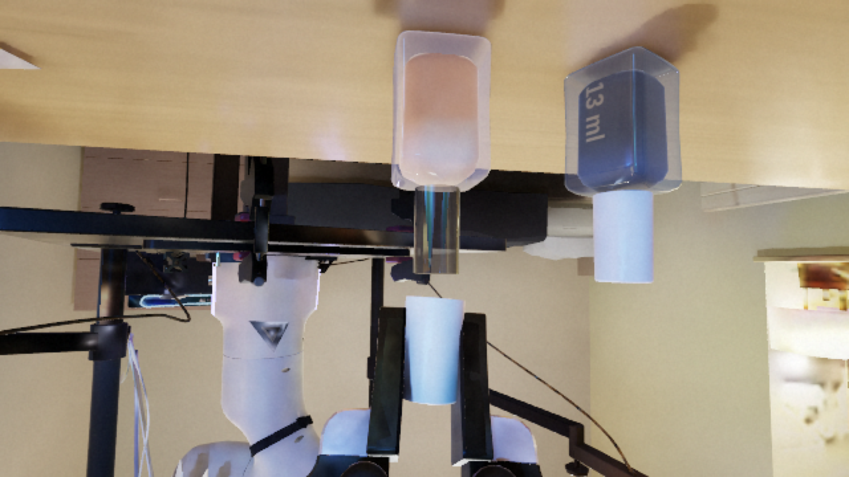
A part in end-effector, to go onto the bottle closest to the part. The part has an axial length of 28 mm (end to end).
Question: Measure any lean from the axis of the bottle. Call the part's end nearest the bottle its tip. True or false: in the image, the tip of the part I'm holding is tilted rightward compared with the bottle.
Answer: True
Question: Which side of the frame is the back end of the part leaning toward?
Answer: Left
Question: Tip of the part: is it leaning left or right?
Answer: Right.
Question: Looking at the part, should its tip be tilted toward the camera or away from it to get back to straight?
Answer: toward
